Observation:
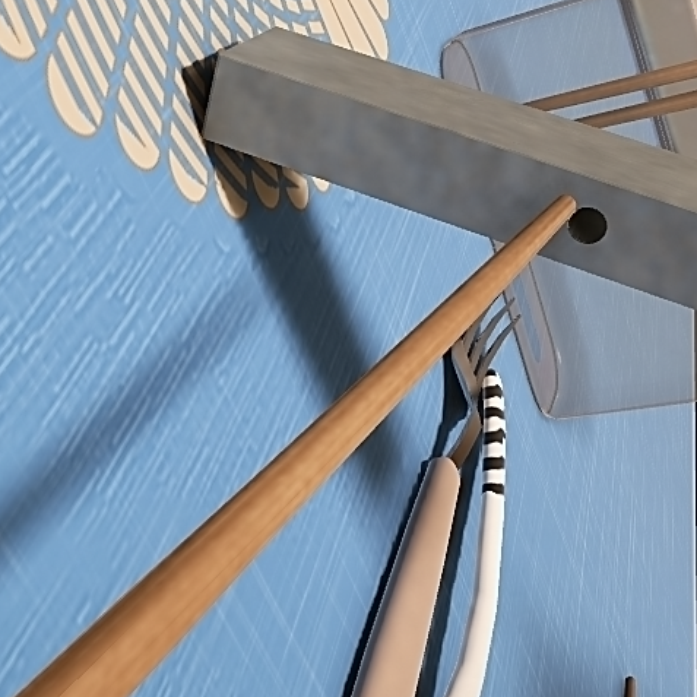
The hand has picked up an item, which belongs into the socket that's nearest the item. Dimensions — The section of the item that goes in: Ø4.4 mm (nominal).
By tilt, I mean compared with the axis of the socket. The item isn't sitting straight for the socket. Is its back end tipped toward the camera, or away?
Away

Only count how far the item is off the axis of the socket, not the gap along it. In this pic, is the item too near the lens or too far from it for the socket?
Too near

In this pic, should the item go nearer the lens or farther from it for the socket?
Farther

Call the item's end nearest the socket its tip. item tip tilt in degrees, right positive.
9.2

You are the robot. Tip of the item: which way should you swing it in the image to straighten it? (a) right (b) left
b

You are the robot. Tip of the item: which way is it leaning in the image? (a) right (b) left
a

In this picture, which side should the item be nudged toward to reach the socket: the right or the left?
It should be nudged toward the right.
